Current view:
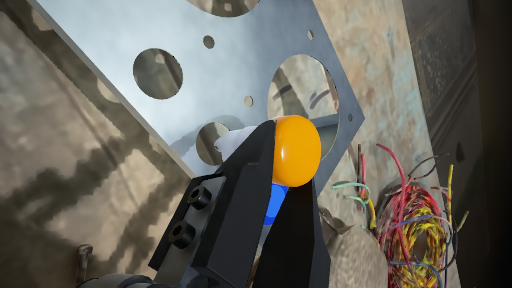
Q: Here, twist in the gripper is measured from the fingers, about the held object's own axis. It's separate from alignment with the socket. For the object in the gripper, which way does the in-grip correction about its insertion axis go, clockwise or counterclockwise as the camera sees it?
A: counterclockwise

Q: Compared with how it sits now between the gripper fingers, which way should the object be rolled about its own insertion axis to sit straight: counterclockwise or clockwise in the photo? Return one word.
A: counterclockwise

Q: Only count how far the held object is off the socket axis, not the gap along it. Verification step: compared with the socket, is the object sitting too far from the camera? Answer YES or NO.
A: YES

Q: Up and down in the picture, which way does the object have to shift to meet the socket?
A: Up
